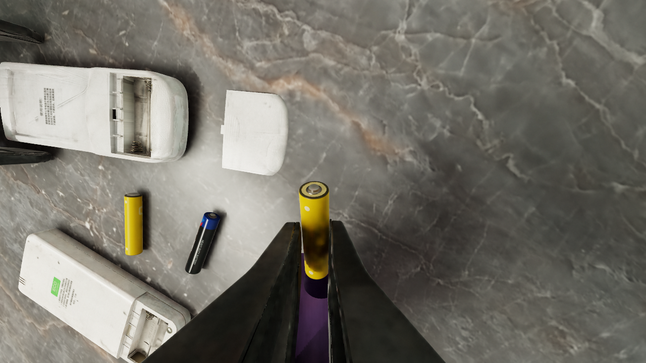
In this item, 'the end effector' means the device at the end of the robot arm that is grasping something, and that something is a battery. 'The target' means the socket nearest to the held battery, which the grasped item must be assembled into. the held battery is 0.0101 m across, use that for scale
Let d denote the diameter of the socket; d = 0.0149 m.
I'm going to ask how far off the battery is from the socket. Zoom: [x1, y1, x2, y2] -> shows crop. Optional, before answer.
[260, 210, 380, 330]
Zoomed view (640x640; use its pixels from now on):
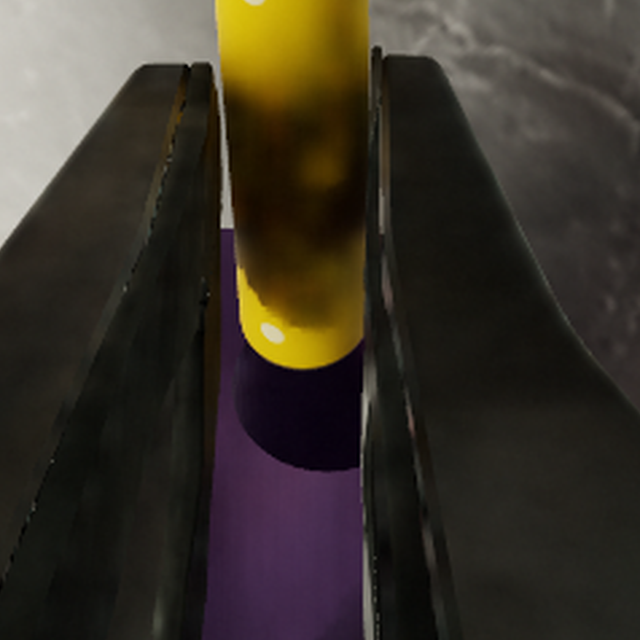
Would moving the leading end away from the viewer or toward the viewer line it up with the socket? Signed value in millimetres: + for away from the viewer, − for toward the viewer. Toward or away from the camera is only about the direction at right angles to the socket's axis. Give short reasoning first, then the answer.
Leading end at x=305, y=323, socket at x=328, y=381
Gap along the axis ≈ 2.4 mm
Pushed straight in, it lands at x=306, y=342
Its miss has a component of 40.3 px away from the viewer
Scale that way ≈ 11.13 px/mm
Offset = 40.3 / 11.13 = 3.6 mm
Answer: -3.6
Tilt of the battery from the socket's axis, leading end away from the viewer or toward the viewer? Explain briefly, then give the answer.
If it were straight, the battery would be seen about 36° from end-on
It's seen about 37° from end-on
Its rear end leans 37 - 36 = 1° away from the viewer, so its leading end points toward the viewer
Answer: toward
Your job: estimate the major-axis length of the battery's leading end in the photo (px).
128
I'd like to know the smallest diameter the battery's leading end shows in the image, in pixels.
107
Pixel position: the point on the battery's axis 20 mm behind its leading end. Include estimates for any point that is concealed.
x=298, y=144
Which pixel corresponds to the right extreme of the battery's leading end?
x=369, y=321
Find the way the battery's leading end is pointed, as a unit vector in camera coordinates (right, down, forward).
[0.01, 0.82, 0.57]
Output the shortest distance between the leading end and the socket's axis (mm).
4.0
